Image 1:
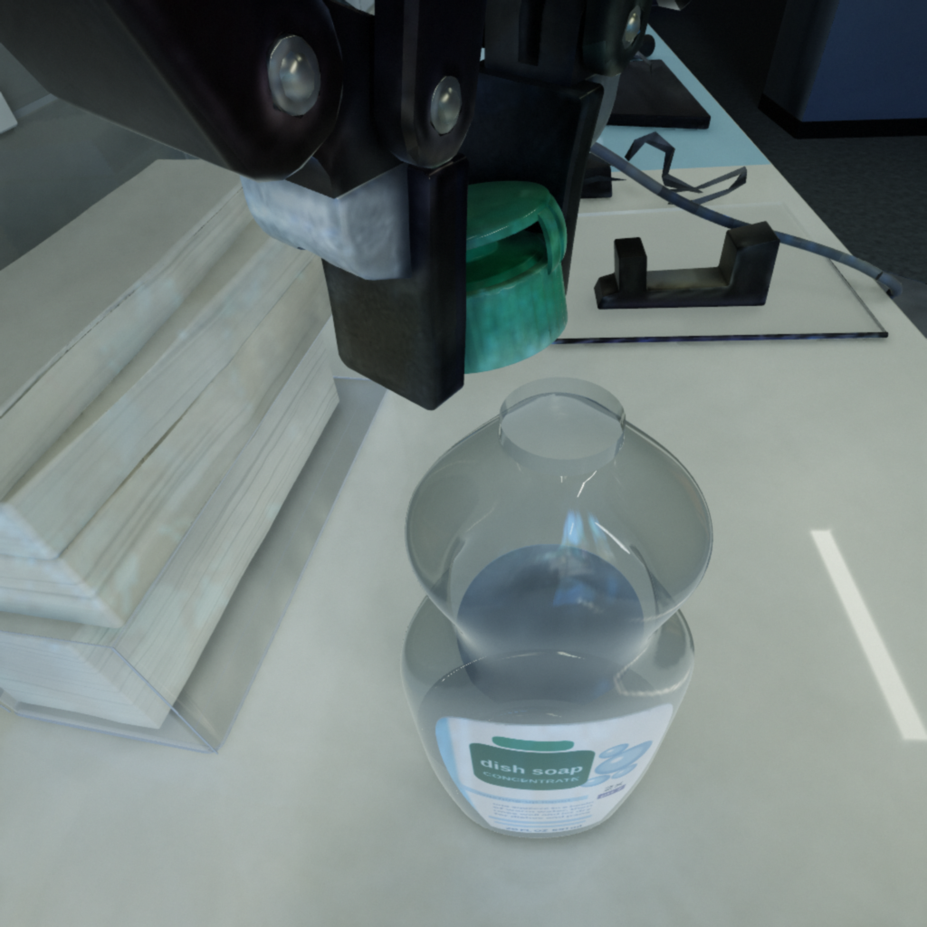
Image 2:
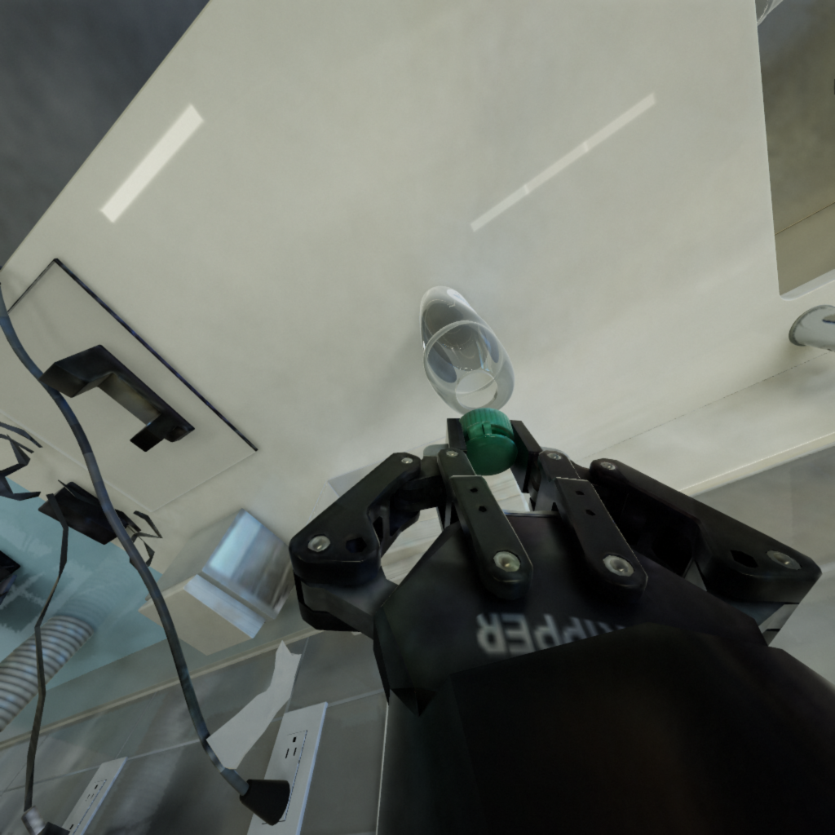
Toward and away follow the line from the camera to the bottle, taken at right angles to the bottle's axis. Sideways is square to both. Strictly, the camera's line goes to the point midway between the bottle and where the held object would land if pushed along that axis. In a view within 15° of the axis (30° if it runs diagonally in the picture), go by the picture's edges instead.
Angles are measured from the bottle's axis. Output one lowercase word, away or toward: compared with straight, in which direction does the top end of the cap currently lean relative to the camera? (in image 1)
away

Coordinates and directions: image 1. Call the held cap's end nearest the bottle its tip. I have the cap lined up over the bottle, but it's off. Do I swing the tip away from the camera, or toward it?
Away from the camera.

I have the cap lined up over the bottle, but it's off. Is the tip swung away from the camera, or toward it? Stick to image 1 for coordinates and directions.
Toward the camera.

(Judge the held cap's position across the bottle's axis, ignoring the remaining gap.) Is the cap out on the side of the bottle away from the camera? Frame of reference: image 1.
Yes

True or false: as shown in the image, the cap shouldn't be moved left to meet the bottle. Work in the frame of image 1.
True

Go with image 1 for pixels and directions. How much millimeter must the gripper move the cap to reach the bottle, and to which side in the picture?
14.3 mm to the right

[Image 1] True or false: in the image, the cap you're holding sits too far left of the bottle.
True

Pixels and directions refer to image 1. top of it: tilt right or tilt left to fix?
right

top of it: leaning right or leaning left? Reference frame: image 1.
left

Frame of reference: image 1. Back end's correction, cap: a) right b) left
a
